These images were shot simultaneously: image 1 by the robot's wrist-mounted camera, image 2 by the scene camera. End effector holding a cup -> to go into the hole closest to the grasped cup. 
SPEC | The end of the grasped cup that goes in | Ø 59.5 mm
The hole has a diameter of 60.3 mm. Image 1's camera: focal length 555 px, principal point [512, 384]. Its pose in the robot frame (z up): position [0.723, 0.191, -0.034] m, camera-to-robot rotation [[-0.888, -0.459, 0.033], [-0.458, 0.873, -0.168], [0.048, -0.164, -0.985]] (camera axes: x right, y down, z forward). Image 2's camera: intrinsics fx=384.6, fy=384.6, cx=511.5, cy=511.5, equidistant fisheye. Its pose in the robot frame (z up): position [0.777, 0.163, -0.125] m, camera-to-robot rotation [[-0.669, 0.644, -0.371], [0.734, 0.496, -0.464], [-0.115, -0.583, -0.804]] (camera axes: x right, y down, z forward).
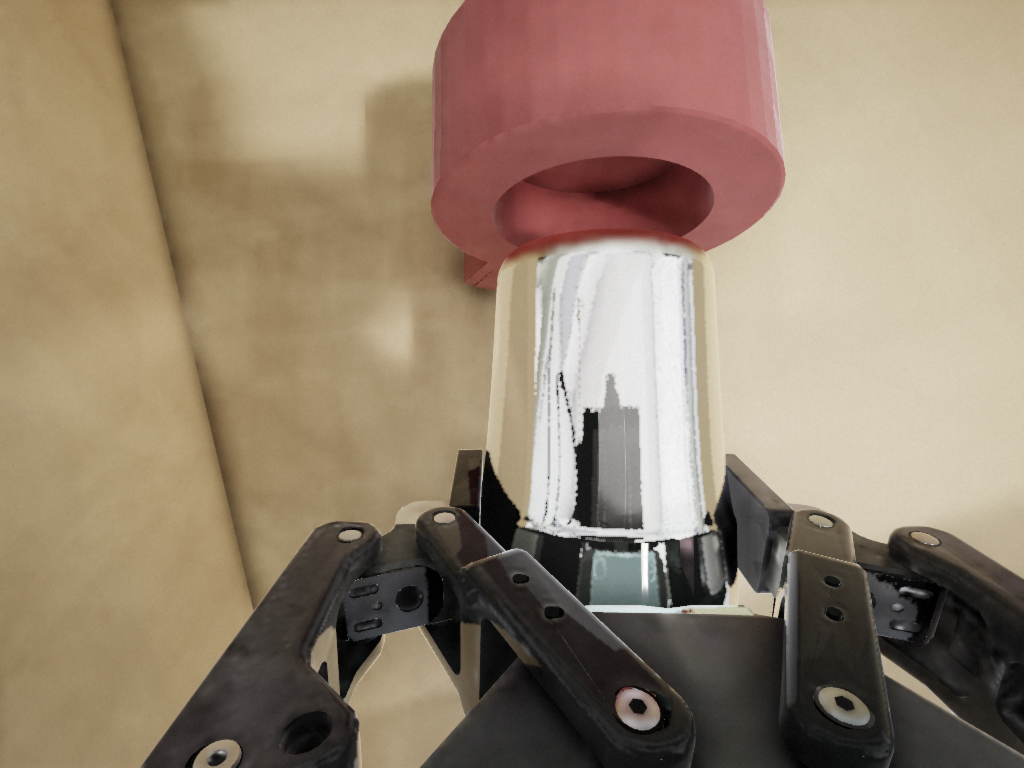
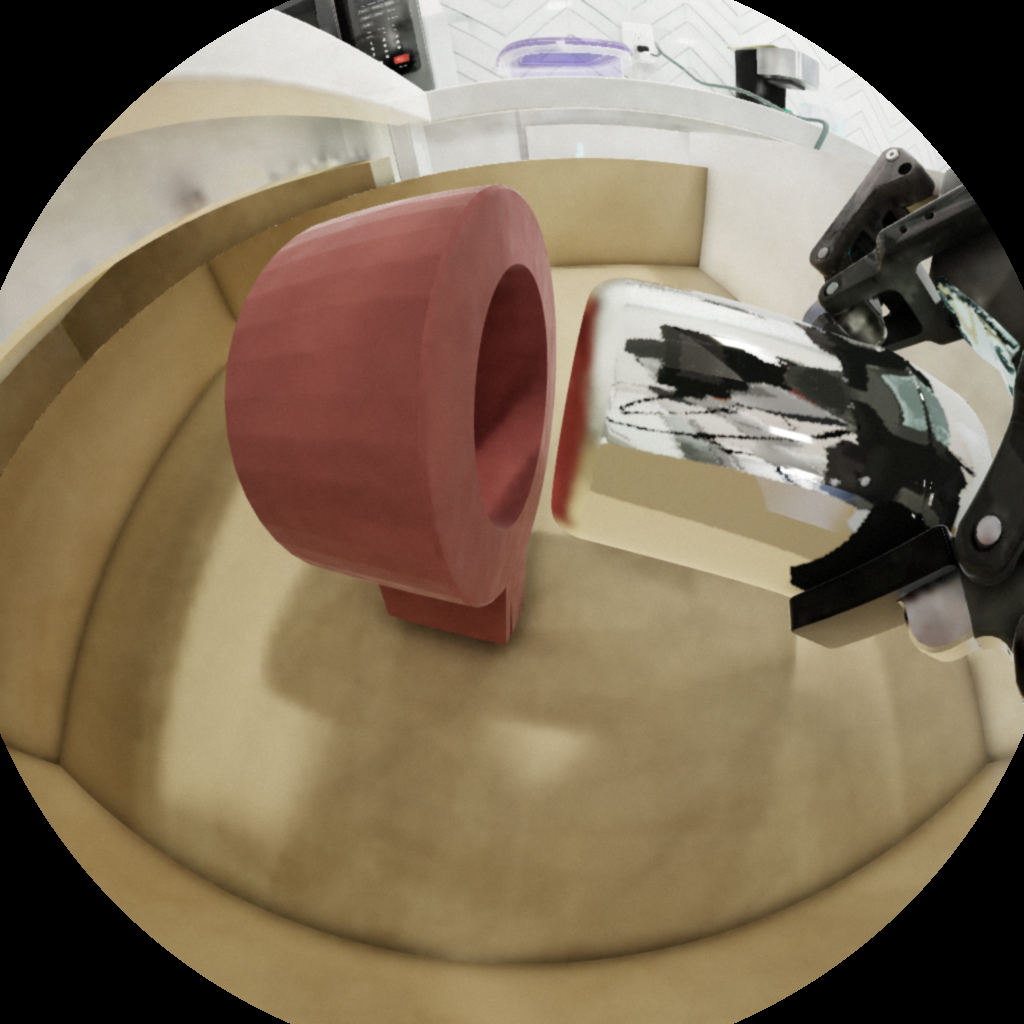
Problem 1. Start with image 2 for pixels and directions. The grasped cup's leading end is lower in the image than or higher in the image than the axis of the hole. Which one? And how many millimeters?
0.1 mm lower

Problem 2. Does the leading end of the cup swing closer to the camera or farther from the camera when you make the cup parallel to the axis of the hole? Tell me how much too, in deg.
3 degrees farther

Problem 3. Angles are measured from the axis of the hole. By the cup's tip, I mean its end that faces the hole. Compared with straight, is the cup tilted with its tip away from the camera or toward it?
It's tilted with its tip toward the camera.

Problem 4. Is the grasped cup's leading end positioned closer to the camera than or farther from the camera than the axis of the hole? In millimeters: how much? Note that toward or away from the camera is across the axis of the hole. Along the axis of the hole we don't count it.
0.5 mm farther

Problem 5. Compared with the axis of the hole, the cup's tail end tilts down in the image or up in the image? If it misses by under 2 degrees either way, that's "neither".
Down

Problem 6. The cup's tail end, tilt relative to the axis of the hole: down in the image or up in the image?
Down
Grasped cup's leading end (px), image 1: [602, 257]
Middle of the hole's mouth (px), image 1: [599, 217]
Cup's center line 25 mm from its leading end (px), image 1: [602, 347]
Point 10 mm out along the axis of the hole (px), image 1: [601, 251]
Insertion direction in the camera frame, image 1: [-0.01, -0.99, 0.16]
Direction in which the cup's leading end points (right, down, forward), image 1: [0.01, -1.00, 0.06]
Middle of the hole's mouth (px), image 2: [522, 397]
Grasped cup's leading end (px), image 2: [574, 402]
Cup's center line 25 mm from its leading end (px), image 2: [682, 426]
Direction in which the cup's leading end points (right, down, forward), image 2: [-0.96, -0.21, 0.16]
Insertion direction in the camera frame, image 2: [-0.96, -0.14, 0.24]
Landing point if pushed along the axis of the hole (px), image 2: [522, 397]
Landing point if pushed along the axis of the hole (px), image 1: [600, 218]
